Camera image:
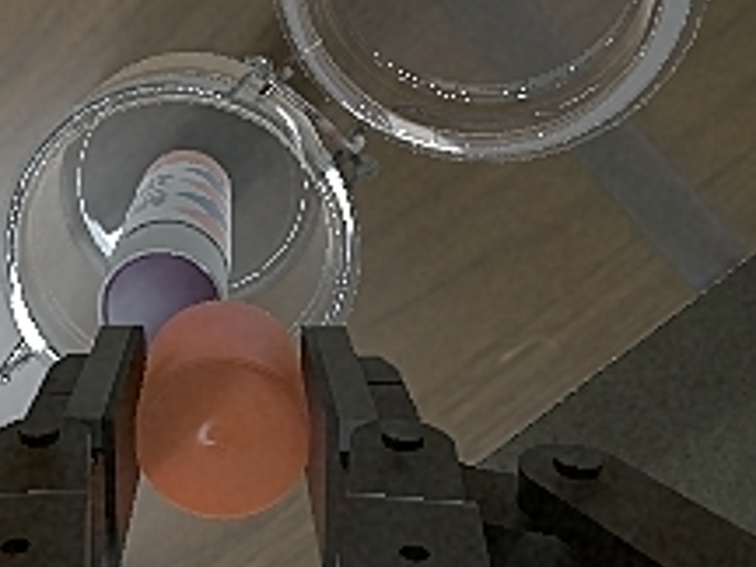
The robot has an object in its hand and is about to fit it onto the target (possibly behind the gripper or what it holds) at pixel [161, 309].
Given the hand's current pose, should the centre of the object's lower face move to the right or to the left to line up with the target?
left

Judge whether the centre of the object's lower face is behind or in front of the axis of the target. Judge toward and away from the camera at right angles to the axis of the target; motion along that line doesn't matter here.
behind

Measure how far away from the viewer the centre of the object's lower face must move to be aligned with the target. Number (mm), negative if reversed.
-3.2

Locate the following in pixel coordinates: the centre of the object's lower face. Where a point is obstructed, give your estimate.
(223, 373)

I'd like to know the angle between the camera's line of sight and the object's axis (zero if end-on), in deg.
24

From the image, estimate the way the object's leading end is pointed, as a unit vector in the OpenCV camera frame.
[0.05, -0.25, 0.97]

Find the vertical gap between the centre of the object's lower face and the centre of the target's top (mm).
18.8

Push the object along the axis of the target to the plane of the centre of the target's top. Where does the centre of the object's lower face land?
(224, 333)
